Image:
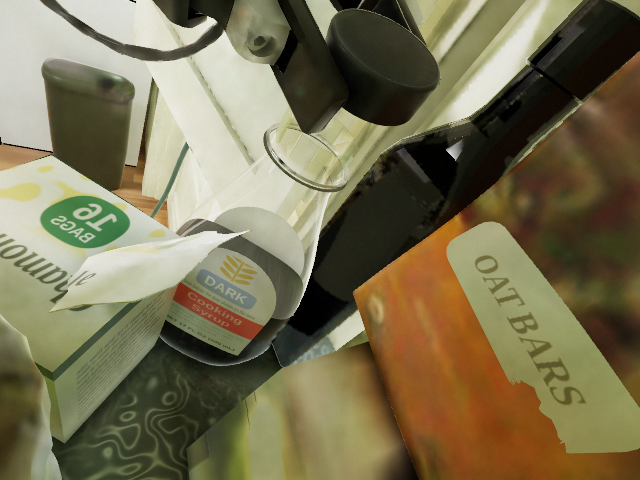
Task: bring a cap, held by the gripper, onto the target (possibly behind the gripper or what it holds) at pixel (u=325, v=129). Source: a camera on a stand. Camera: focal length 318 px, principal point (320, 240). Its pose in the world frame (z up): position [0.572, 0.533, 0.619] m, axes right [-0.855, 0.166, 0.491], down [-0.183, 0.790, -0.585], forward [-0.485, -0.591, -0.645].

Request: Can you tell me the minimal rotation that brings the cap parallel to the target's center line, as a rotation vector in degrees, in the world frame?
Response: [10, -10, 0]
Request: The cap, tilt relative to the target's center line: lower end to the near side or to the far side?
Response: far side
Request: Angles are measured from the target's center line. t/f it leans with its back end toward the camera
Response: true
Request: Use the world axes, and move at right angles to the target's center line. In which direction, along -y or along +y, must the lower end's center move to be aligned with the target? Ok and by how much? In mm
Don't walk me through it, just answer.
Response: 4 mm -y
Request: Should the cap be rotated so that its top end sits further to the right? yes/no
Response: yes
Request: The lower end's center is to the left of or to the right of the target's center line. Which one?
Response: right
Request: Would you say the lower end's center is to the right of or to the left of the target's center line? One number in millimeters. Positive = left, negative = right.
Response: -5
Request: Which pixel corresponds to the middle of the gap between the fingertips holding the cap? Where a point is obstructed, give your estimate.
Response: (379, 111)
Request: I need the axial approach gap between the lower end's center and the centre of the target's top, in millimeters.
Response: 22
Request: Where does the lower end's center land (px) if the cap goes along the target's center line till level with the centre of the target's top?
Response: (334, 137)
